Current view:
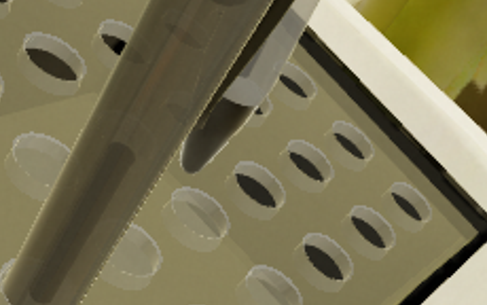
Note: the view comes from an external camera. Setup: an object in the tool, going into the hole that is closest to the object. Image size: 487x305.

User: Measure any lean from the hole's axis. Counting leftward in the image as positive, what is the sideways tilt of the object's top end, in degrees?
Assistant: 5.0°

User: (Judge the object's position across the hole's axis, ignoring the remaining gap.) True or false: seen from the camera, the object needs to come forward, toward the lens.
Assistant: True

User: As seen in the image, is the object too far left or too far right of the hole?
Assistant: Too far right

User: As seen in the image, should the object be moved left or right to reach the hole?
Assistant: Left

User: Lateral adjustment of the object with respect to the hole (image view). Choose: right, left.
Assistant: Left
